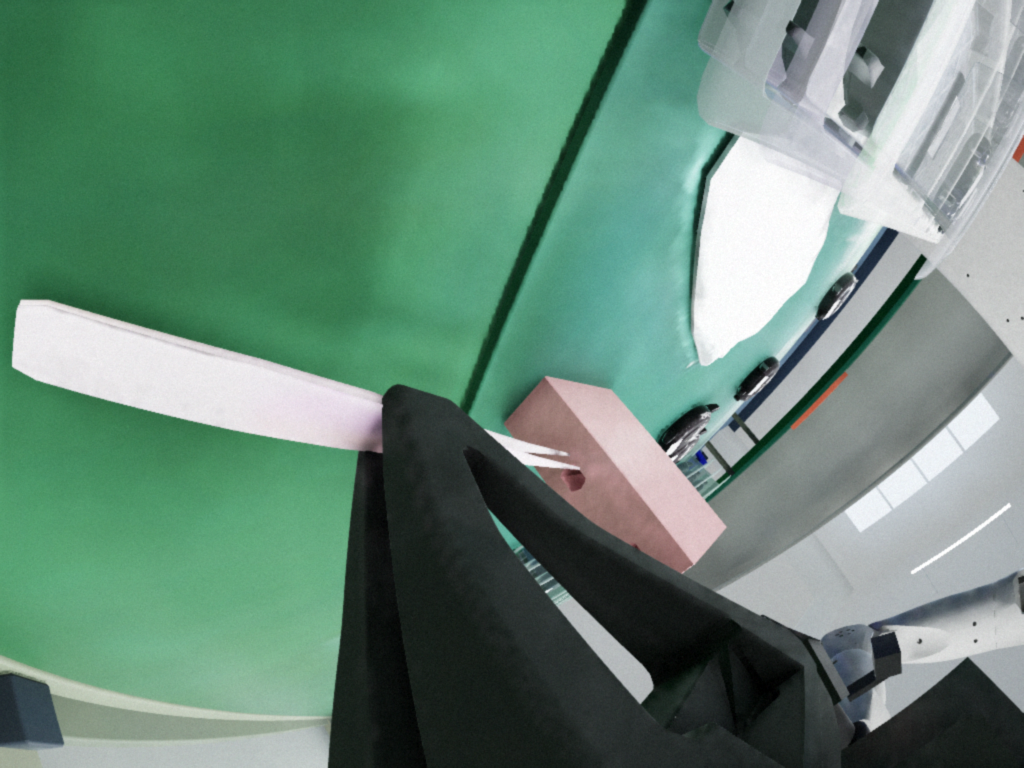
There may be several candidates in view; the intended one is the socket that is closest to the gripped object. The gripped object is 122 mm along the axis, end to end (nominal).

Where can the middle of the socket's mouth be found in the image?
[573, 477]

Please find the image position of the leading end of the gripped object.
[573, 461]

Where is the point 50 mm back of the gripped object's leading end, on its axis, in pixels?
[445, 439]

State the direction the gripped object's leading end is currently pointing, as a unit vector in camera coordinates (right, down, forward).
[0.59, 0.22, 0.78]

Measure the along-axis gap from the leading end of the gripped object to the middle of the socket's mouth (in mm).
1.0 mm

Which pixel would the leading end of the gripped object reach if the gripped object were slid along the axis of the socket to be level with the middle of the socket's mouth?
[575, 461]

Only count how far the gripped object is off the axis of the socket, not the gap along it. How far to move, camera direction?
1.5 mm away from the camera.

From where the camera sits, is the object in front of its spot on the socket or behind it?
in front
